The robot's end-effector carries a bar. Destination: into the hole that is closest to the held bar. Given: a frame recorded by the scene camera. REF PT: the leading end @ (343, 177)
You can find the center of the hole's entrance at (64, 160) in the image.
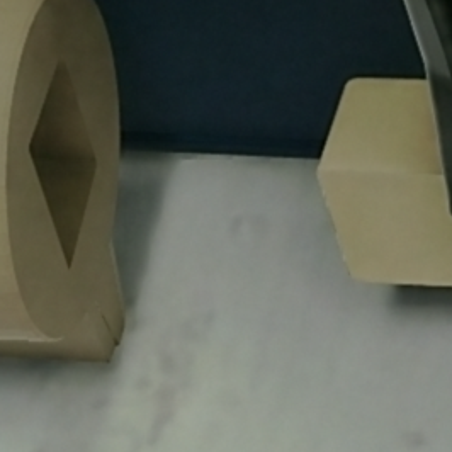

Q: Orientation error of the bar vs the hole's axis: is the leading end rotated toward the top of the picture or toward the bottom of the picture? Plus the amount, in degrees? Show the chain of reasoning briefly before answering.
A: Leading end at (343, 177)
10 mm back along its center line: (427, 180)
If it were straight, that would be at (427, 181)
The difference has a component of 0.9 px toward the top of the picture
At about 8.72 px/mm, that's 0.9 / 8.72 = 0.1 mm
Its tail end leans asin(0.1 / 10) = 1° that way, so its leading end points toward the bottom of the picture
=> 1° down
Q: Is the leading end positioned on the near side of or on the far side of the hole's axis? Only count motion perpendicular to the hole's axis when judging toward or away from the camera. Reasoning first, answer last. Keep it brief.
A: Leading end at (343, 177), hole at (64, 160)
Gap along the axis ≈ 30.6 mm
Pushed straight in, it lands at (91, 166)
Its miss has a component of 26.5 px to the far side
Scale that way ≈ 2.7 px/mm
Offset = 26.5 / 2.7 = 9.8 mm
=> far side
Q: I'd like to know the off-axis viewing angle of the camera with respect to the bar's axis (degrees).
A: 75
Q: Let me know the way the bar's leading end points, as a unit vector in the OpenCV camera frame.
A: [-0.96, -0.02, 0.29]
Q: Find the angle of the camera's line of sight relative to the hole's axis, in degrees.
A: 72
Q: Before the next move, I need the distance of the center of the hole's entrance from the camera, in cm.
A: 50.2 cm
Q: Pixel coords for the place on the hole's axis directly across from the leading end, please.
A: (321, 170)
